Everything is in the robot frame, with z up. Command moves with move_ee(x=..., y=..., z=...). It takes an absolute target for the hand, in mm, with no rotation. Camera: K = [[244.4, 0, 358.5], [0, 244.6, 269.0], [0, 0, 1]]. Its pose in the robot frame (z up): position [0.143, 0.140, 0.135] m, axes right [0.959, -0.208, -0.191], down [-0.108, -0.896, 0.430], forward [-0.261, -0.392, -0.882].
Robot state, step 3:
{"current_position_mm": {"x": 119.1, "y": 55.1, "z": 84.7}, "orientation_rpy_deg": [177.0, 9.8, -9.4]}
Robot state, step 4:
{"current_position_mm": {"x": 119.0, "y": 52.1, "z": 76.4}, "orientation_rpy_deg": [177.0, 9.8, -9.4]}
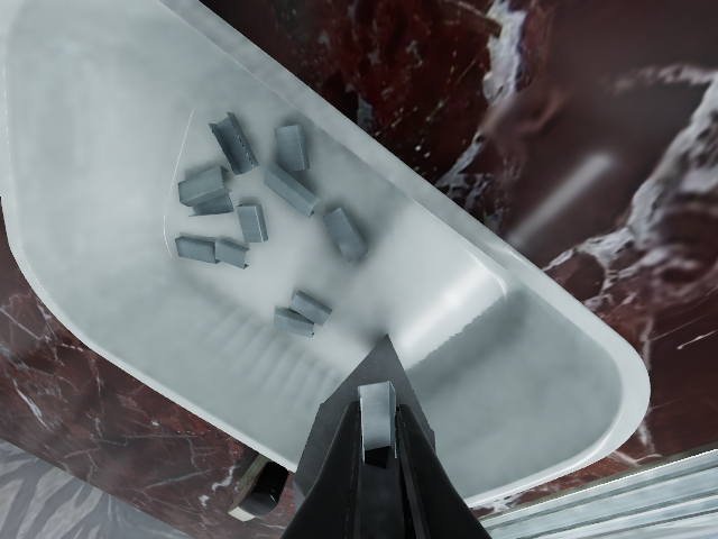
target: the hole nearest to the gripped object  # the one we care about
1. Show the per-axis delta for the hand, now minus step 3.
{"x": -0.1, "y": -3.0, "z": -8.3}
